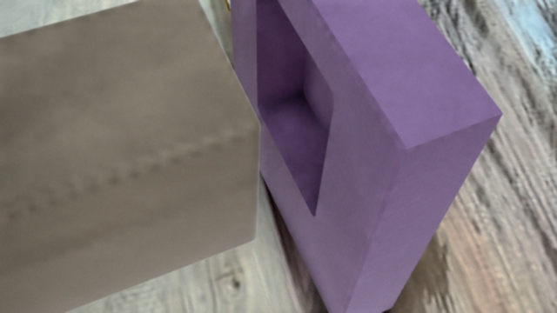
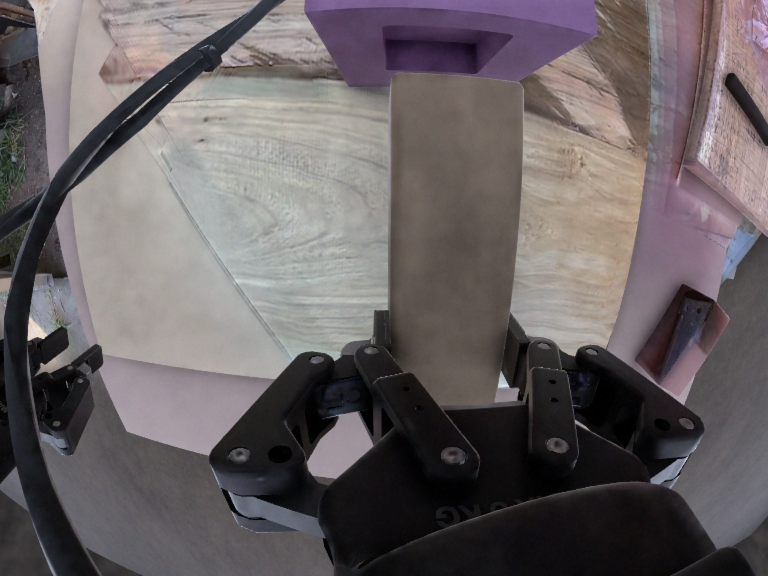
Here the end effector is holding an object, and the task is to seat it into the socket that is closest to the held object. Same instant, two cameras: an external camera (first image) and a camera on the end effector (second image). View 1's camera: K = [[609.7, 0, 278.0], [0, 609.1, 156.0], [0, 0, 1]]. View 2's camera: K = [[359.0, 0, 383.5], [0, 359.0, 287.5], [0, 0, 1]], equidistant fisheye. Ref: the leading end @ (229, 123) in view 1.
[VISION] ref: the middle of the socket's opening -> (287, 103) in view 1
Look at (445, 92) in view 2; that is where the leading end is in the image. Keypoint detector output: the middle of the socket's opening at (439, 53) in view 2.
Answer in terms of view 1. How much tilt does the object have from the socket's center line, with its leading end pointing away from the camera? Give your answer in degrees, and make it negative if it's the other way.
0
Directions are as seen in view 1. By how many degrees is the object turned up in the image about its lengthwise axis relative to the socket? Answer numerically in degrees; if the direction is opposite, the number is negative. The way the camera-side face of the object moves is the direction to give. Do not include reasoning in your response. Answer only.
-1
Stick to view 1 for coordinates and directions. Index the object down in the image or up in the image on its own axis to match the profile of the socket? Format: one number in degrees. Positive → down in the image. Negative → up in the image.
-1
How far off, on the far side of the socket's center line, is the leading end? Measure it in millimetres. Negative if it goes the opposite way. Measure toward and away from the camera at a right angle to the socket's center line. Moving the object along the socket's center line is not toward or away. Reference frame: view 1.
-4
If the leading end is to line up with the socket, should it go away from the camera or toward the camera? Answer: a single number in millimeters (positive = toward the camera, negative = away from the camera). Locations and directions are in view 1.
-4
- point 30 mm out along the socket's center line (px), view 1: (196, 134)
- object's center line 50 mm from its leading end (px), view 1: (60, 179)
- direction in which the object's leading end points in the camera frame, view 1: [0.92, -0.32, 0.24]
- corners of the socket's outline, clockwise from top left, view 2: (381, 25), (515, 35), (476, 74), (385, 70)
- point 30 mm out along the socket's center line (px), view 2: (439, 113)
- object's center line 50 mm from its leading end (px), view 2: (443, 199)
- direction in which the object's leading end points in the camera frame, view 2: [0.00, -0.95, -0.32]
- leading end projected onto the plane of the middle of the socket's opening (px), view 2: (444, 51)
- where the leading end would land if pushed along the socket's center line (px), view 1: (291, 102)
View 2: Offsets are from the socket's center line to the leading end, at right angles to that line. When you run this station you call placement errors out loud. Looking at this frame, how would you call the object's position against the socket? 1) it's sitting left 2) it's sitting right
2
